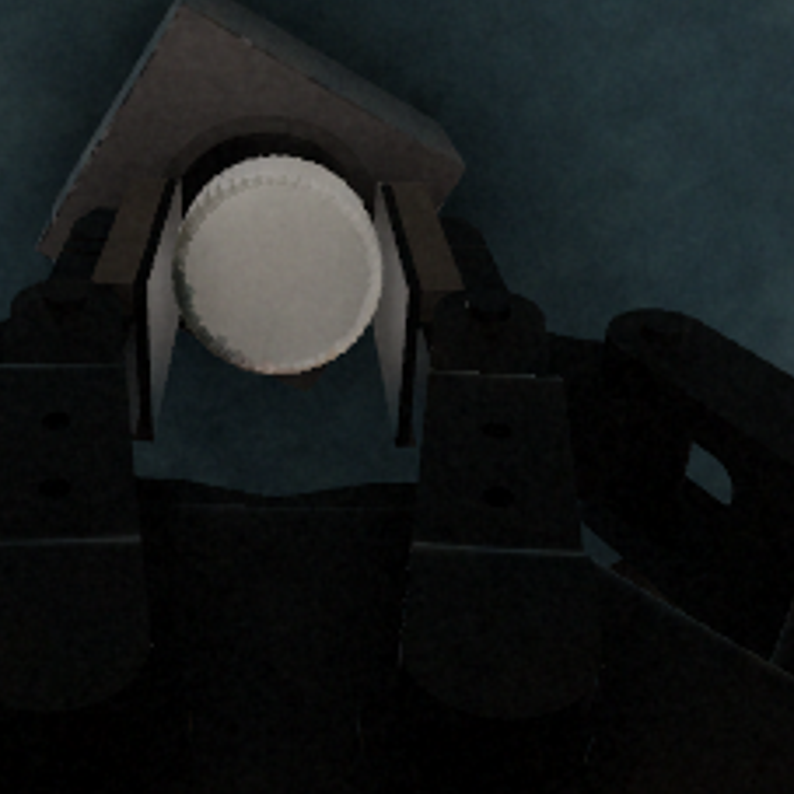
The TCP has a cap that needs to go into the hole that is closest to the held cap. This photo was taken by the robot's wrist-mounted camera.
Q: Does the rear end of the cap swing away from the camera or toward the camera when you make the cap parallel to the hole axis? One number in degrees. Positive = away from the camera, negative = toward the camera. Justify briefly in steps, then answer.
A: If it were straight, the cap would be seen about 24° from end-on
It's seen about 11° from end-on
Its rear end leans 24 - 11 = 13° toward the camera, so its leading end points away from the camera
So: 13

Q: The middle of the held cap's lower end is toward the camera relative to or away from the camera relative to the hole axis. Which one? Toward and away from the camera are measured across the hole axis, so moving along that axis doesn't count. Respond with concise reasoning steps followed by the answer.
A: Leading end at (277, 252), hole at (265, 224)
Gap along the axis ≈ 7.2 mm
Pushed straight in, it lands at (275, 233)
Its miss has a component of 9.6 px away from the camera
Scale that way ≈ 5.81 px/mm
Offset = 9.6 / 5.81 = 1.7 mm
So: Away

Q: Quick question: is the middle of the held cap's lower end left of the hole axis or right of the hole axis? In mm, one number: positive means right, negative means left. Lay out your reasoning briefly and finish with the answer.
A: Leading end at (277, 252), hole at (265, 224)
Gap along the axis ≈ 7.2 mm
Pushed straight in, it lands at (275, 233)
Its miss has a component of 9.1 px right
Scale that way ≈ 6.36 px/mm
Offset = 9.1 / 6.36 = 1.4 mm
So: 1.4
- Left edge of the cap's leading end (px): (179, 258)
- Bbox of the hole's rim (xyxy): [168, 132, 362, 310]
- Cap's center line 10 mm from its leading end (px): (277, 265)
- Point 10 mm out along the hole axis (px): (267, 250)
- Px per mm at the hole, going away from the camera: 5.8
